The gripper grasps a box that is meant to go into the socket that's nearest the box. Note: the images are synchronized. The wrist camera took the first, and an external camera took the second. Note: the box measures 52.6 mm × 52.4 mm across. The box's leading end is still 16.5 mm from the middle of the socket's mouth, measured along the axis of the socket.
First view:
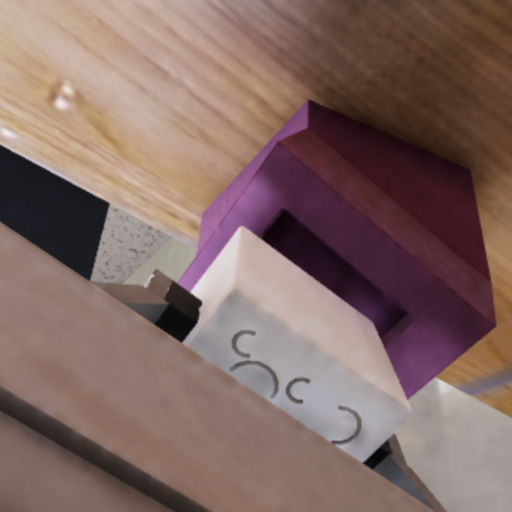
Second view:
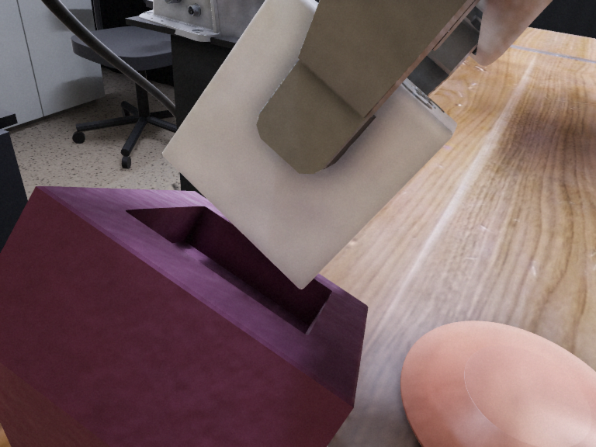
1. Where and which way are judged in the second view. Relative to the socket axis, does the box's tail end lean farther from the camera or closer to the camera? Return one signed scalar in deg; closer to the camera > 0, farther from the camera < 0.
16

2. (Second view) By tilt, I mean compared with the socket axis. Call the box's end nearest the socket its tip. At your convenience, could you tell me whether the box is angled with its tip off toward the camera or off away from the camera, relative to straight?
Away

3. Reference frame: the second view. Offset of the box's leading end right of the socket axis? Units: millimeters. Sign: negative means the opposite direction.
-3.0

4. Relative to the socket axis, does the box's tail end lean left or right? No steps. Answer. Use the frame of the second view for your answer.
right

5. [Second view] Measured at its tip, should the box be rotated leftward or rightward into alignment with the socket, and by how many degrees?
Rightward, 8°

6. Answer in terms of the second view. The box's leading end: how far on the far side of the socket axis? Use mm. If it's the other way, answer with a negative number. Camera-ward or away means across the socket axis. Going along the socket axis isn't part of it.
7.8

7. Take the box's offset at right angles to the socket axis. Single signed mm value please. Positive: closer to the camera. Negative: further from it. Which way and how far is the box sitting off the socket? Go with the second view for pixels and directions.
-7.8
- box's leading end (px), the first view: [258, 336]
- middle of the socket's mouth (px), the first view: [295, 321]
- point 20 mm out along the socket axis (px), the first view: [279, 346]
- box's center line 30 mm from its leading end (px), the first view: [257, 382]
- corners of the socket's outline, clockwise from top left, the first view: [282, 206], [415, 319], [307, 419], [192, 322]
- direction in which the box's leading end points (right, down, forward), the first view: [0.04, -0.43, 0.90]
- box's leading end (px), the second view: [267, 202]
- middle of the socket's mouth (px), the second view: [245, 257]
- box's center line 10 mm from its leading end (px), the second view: [286, 179]
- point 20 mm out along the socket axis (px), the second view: [279, 201]
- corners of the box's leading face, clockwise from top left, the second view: [159, 154], [243, 140], [347, 239], [300, 292]
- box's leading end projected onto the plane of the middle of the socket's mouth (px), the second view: [240, 246]
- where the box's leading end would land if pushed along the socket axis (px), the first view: [272, 316]
